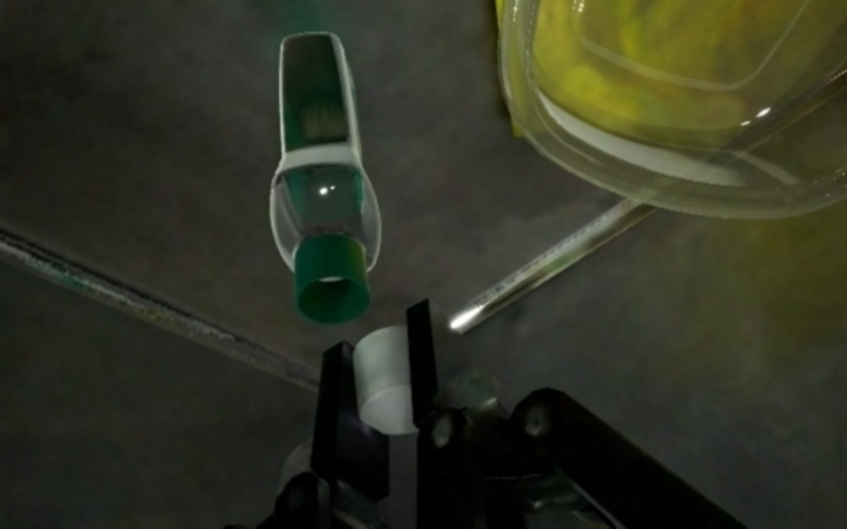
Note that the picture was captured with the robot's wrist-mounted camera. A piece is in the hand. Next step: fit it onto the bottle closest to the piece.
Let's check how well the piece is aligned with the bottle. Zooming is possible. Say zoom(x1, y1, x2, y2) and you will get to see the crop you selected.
zoom(240, 229, 540, 529)
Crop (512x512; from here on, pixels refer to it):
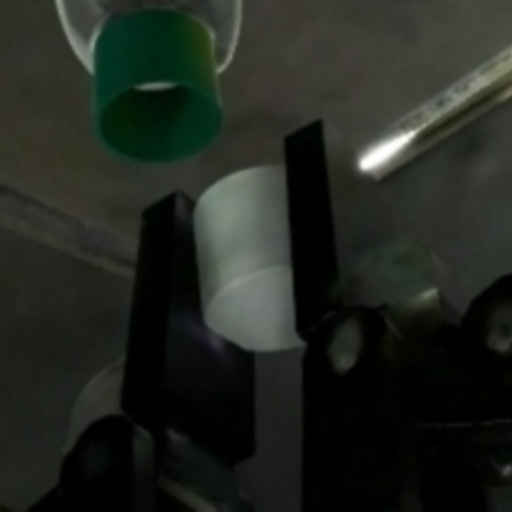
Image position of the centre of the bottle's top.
[158, 123]
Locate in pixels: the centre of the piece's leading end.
[264, 210]
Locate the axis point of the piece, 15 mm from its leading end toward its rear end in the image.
[277, 291]
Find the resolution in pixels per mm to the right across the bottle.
6.4
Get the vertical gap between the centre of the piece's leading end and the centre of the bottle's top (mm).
12 mm
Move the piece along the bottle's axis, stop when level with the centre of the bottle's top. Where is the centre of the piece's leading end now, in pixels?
[255, 154]
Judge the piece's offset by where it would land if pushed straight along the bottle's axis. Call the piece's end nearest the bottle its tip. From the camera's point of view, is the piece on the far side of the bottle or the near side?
The far side
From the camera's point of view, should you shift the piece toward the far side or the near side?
The near side
